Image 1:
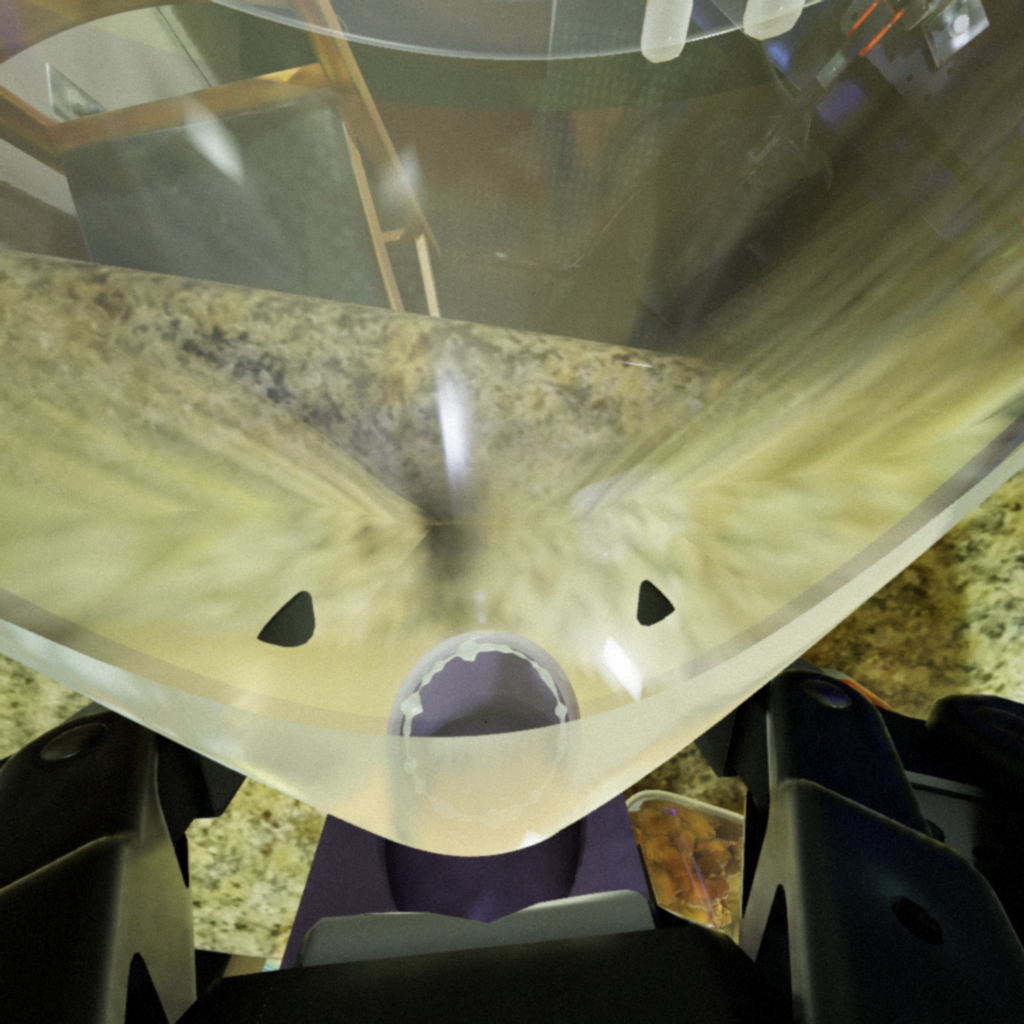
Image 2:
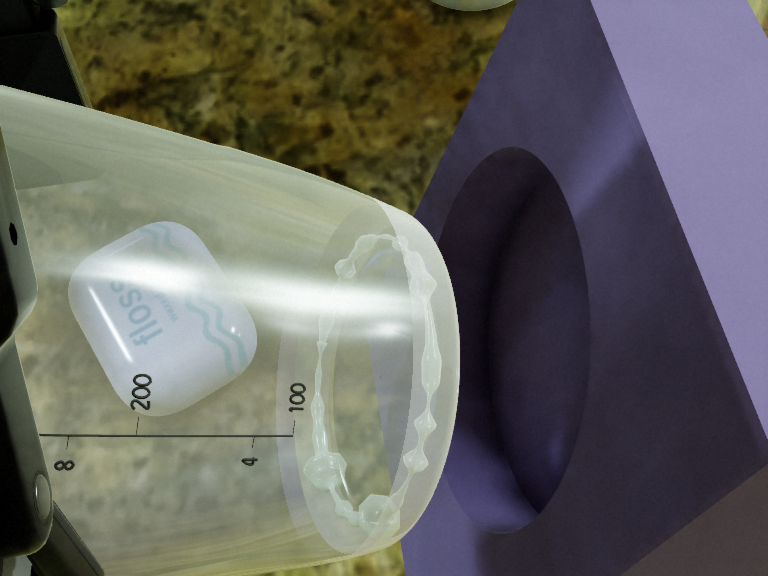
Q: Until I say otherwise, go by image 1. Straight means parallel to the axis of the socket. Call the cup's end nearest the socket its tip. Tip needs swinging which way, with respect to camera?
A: Toward the camera.

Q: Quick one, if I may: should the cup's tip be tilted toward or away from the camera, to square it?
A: Toward

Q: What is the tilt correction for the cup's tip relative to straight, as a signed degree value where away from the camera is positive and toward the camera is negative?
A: -6°

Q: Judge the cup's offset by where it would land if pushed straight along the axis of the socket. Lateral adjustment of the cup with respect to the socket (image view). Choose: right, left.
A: Left

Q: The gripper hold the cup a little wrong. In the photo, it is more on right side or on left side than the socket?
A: Right side

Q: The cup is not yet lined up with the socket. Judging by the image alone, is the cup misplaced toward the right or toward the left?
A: Toward the right

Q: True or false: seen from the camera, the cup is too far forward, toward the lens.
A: False

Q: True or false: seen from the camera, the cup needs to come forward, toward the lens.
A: True
